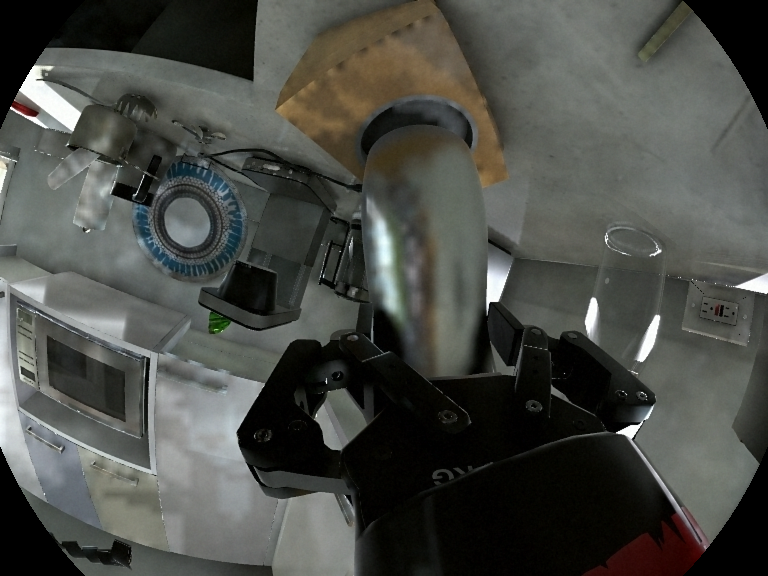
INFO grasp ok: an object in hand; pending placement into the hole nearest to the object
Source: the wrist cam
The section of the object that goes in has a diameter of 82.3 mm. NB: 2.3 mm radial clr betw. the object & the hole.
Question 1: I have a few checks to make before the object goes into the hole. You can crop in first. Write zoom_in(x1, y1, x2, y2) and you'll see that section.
zoom_in(180, 0, 610, 430)
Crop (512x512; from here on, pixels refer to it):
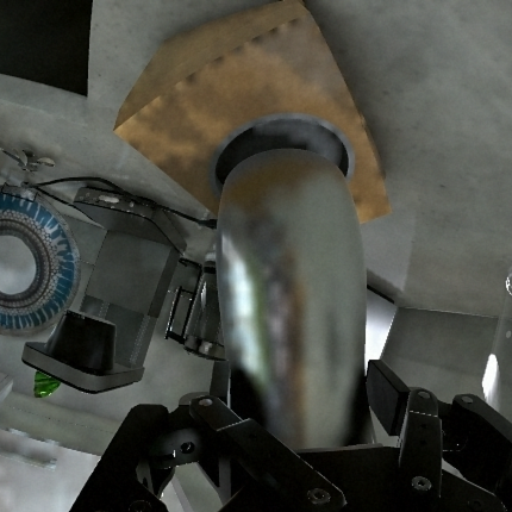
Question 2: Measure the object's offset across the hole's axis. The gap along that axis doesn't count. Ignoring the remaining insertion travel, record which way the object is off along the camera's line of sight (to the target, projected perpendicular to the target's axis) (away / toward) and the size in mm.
Away, 8.0 mm
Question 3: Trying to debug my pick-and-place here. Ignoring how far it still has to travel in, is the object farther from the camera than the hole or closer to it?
Farther
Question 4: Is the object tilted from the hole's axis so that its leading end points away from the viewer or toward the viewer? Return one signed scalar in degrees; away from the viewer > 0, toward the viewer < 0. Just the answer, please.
-3
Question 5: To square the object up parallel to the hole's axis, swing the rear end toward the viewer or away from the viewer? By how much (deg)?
3° toward
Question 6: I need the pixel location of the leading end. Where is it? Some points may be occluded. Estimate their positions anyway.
(285, 189)
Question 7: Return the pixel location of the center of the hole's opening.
(283, 174)
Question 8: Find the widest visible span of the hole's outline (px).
135
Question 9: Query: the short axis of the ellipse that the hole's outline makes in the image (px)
96
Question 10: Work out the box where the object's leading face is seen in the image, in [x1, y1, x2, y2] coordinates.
[224, 147, 344, 222]
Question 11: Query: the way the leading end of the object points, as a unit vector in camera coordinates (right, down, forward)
[0.00, -0.97, 0.25]
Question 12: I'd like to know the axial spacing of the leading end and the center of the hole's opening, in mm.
6.7
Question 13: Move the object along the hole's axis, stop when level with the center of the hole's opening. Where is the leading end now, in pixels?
(283, 182)
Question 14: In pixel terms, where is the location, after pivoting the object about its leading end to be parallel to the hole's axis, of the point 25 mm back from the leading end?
(292, 218)
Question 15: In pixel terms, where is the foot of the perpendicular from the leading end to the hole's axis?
(285, 180)
